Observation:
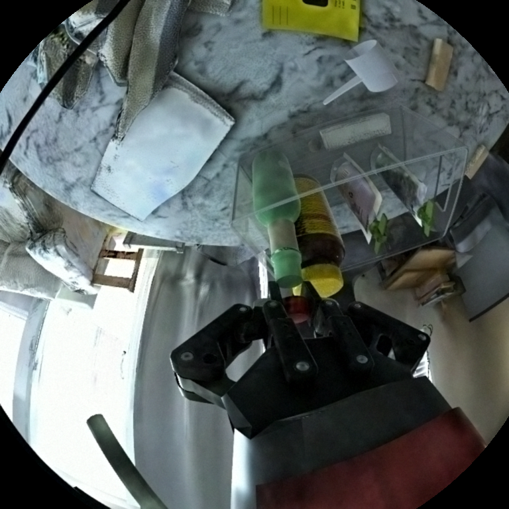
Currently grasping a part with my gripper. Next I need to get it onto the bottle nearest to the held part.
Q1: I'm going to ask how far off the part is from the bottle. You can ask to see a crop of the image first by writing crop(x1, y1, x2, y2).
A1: crop(240, 240, 340, 340)
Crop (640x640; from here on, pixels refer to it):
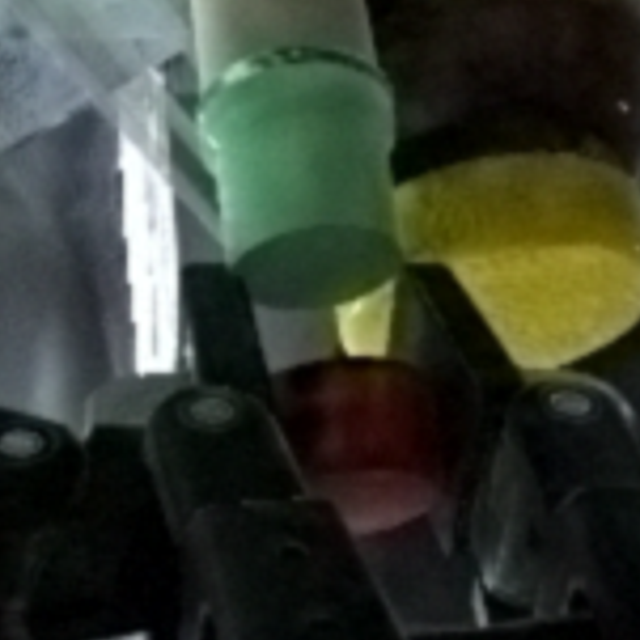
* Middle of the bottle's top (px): (316, 270)
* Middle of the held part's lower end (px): (331, 402)
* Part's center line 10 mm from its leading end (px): (341, 479)
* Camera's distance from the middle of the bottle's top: 16.3 cm
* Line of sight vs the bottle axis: 62.1 degrees
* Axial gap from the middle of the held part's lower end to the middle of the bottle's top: 17 mm
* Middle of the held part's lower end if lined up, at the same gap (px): (332, 395)
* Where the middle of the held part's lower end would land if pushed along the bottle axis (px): (316, 278)
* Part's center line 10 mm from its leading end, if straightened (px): (341, 481)
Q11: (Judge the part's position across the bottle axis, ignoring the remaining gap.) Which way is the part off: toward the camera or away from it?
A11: Away from the camera, 2 mm.
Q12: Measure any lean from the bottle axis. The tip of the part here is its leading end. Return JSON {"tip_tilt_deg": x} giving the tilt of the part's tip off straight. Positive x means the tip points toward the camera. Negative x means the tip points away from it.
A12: {"tip_tilt_deg": -2.9}
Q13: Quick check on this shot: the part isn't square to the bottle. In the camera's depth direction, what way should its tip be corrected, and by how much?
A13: Toward the camera, 2.9°
